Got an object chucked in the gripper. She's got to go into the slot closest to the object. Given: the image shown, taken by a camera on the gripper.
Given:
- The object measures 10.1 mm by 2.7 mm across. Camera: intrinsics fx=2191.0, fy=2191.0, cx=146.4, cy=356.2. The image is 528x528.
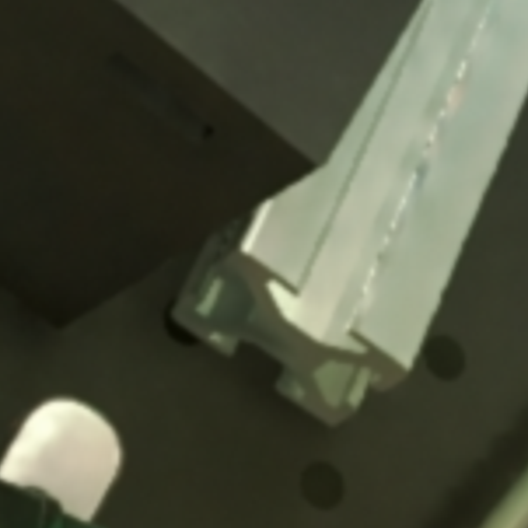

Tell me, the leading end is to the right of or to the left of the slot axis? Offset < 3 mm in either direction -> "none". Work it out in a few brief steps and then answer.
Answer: Leading end at (90, 408), slot at (156, 98)
Gap along the axis ≈ 30.3 mm
Pushed straight in, it lands at (247, 154)
Its miss has a component of 106.4 px to the right
Scale that way ≈ 10.87 px/mm
Offset = 106.4 / 10.87 = 9.8 mm
=> right

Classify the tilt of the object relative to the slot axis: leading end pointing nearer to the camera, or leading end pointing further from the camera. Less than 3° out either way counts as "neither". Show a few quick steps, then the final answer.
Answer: Leading end at (90, 408)
10 mm back along its center line: (34, 507)
If it were straight, that would be at (34, 501)
The difference has a component of 7.0 px further from the camera
At about 4.47 px/mm, that's 7.0 / 4.47 = 1.6 mm
Its rear end leans asin(1.6 / 10) = 9° that way, so its leading end points nearer to the camera
=> nearer

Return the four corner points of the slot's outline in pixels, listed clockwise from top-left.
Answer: (97, 67), (117, 50), (216, 130), (194, 146)

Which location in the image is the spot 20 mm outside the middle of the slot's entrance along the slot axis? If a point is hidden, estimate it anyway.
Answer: (51, 260)
